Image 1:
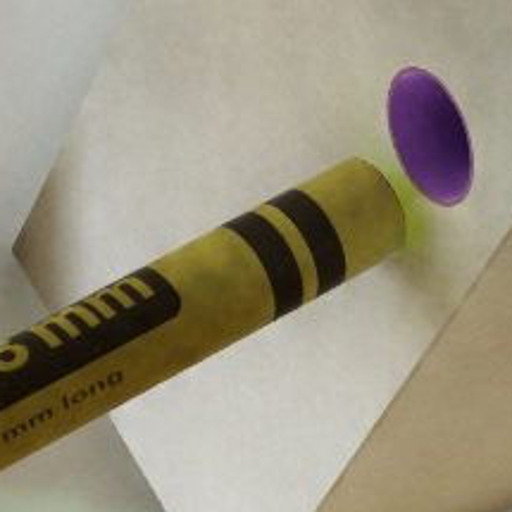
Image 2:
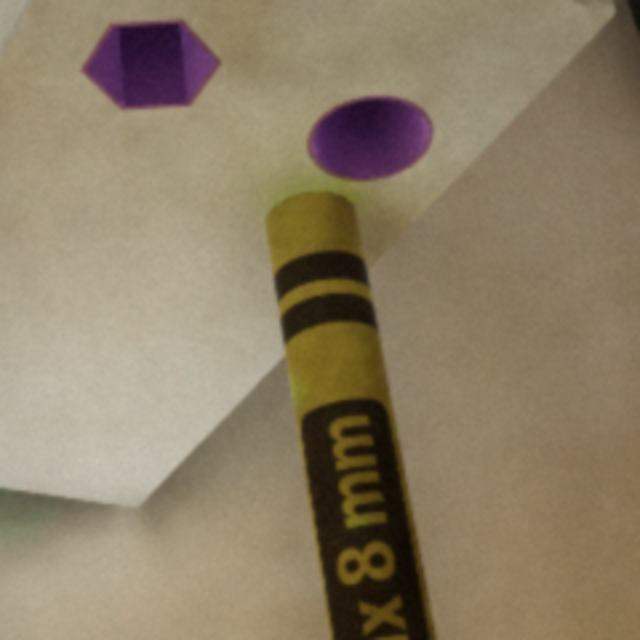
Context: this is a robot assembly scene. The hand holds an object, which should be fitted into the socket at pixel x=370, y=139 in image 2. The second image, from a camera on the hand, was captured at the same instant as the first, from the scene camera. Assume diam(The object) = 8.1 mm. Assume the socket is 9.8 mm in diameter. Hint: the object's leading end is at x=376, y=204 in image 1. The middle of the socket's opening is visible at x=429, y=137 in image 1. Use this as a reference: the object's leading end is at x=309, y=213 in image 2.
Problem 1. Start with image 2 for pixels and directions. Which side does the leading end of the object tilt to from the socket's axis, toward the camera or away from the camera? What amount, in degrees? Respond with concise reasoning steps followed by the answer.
If it were straight, the object would be seen about 52° from end-on
It's seen about 59° from end-on
Its rear end leans 59 - 52 = 7° away from the camera, so its leading end points toward the camera
So: Toward, 7 degrees
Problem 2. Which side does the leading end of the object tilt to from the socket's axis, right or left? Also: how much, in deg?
Left, 1 degree
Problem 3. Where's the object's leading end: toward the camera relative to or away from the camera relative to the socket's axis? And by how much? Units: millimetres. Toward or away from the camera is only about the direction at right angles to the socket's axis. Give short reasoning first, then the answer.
Image 2: leading end at x=309, y=213, socket at x=370, y=139
Image 1: leading end at x=376, y=204, socket at x=429, y=137
Let g be the gap along the axis, d the offset away from image 2's camera, and s the offset to the right in image 2
s ≈ -6.2 mm
In image 2 it looks 5.3 mm out along the axis: 0.76 g + 0.65 d + 0.02 s = 5.3
In image 1 it looks 3.3 mm across the axis (down is positive): 0.86 d + 0.5 s = 3.3
Solving: g = 0.8 mm, d = 7.4 mm
So: Away, 7.4 mm
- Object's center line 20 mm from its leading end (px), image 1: x=163, y=318
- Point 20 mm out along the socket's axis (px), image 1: x=205, y=219
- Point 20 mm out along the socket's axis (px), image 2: x=406, y=338
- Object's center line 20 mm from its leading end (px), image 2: x=345, y=422
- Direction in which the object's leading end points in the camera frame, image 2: [-0.18, -0.91, 0.38]
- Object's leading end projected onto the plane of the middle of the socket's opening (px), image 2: x=308, y=206
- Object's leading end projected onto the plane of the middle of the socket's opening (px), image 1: x=385, y=200
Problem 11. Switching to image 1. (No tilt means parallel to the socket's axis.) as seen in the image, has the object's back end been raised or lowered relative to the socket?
it's been lowered.
